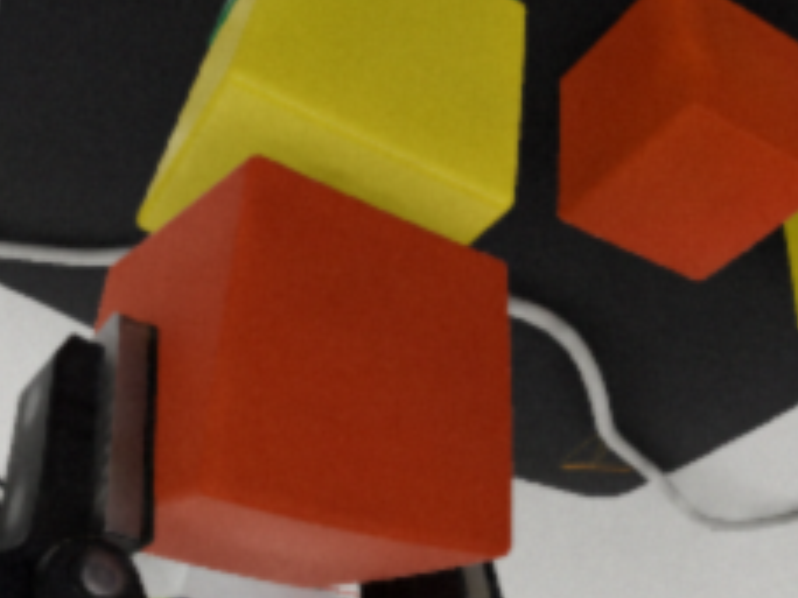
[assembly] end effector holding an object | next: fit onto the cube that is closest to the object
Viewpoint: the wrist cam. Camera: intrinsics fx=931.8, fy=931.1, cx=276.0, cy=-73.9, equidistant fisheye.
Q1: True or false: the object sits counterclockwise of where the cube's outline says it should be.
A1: False.
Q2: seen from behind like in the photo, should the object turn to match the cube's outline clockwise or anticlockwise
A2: anticlockwise
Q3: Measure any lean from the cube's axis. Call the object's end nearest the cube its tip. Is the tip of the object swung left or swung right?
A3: It's swung left.
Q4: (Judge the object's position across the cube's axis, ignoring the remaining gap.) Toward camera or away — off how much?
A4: 7 mm away from the camera.
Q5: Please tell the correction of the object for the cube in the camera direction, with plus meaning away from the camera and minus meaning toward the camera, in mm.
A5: -7 mm
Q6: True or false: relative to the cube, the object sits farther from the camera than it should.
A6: True
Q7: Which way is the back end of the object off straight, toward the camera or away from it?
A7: Away from the camera, by 4°.
